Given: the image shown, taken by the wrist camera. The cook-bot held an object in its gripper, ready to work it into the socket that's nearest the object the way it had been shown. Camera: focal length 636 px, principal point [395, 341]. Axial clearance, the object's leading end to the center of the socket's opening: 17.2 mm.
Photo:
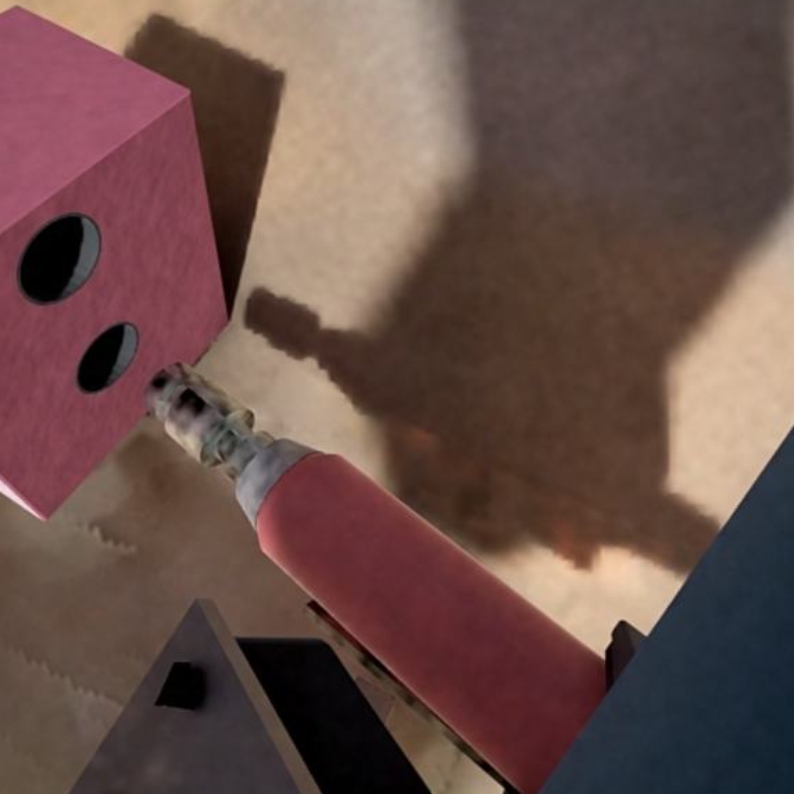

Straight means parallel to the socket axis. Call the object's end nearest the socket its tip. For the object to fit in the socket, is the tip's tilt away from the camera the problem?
Yes
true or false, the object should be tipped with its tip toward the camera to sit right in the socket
true
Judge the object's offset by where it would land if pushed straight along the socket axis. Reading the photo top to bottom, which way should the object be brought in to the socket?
Toward the bottom
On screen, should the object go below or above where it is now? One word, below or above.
below
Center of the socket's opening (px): [108, 358]
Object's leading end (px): [165, 385]
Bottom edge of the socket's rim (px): [85, 390]
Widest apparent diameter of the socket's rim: 79 px
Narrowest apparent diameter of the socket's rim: 41 px
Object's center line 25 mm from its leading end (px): [231, 440]
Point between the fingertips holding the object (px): [615, 748]
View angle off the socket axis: 59 degrees
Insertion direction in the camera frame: [-0.86, -0.47, 0.18]
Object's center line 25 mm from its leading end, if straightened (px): [245, 433]
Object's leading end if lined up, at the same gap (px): [161, 389]
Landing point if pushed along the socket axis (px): [113, 353]
